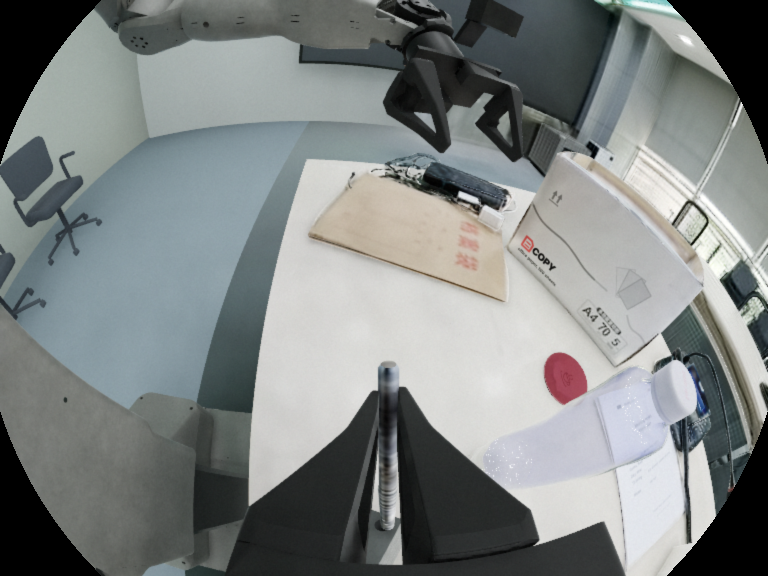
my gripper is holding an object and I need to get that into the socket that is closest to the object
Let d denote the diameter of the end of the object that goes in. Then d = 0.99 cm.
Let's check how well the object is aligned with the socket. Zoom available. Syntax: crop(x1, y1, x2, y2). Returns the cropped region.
crop(320, 460, 420, 560)
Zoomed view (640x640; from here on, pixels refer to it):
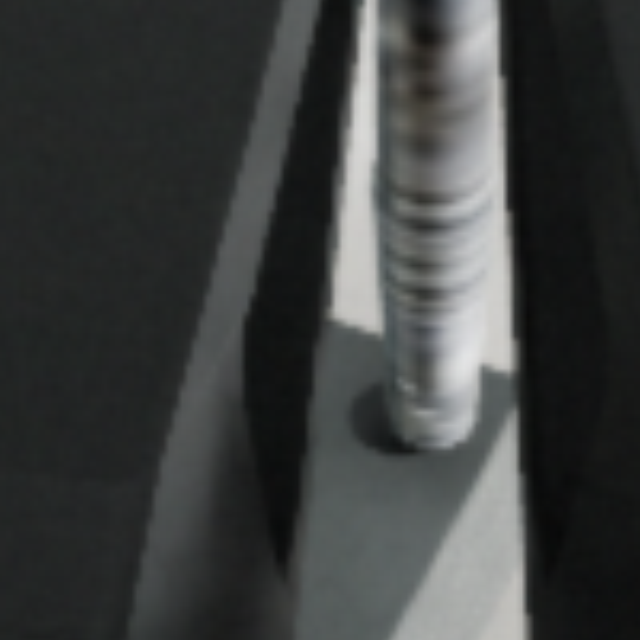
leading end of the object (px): (432, 421)
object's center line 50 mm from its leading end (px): (434, 164)
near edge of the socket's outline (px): (401, 456)
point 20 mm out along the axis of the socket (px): (391, 324)
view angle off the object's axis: 28°
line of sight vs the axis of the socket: 30°
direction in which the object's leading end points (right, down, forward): [0.00, 0.97, 0.23]
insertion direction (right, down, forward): [0.03, 0.98, 0.19]
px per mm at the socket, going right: 9.5
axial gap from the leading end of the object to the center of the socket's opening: 6.3 mm
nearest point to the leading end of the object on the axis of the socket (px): (396, 389)

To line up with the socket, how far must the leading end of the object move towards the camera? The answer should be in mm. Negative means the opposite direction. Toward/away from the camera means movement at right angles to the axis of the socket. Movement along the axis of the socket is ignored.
-4.5

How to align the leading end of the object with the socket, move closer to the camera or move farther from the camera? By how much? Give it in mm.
farther, 4.5 mm

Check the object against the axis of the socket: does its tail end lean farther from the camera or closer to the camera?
closer

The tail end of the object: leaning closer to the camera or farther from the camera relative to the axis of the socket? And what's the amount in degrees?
closer, 2°

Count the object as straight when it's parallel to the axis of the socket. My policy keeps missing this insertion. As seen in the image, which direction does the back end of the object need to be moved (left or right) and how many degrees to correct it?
Left, 2 degrees

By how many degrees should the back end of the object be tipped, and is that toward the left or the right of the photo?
2°, toward the left.

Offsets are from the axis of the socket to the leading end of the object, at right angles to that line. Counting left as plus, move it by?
3.4 mm

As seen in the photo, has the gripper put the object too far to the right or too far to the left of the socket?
It has put it too far to the right.
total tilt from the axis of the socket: 3°
